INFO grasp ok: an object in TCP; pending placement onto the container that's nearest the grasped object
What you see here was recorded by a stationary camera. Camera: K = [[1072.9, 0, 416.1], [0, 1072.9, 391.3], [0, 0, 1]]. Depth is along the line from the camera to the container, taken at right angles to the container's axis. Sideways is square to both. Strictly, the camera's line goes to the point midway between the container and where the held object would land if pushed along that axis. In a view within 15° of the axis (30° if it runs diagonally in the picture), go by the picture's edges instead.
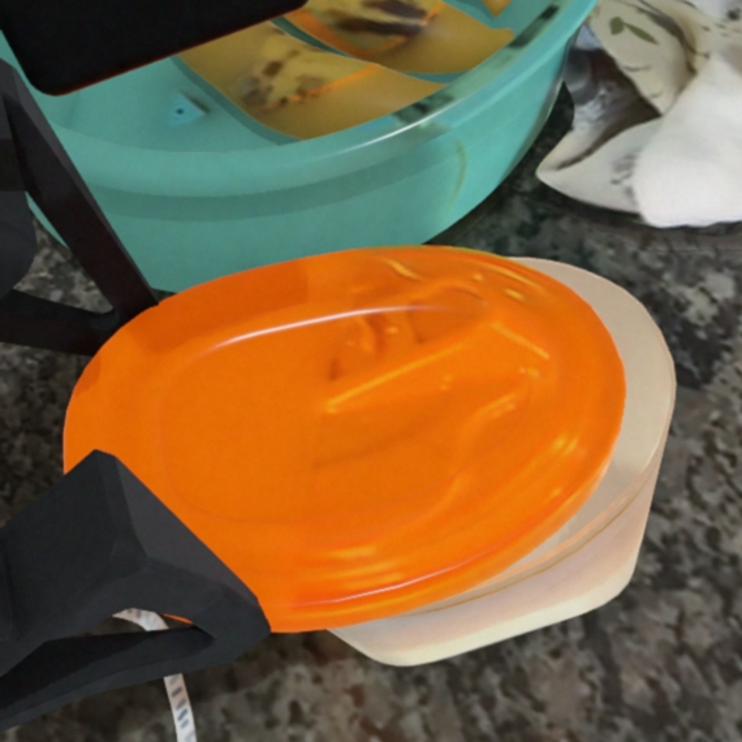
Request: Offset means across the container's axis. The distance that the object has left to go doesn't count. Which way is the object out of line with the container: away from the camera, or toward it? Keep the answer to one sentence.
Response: It is out of line toward the camera.

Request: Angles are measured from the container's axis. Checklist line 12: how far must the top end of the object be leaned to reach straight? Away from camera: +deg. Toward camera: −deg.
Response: -7°

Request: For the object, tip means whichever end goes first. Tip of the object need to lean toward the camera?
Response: No

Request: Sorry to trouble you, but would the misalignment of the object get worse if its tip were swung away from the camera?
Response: No

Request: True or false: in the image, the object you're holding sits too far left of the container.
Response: True

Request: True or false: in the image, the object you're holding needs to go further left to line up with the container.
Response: False

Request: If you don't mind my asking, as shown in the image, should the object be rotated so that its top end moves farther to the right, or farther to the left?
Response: Its top end should move 9° farther to the left.
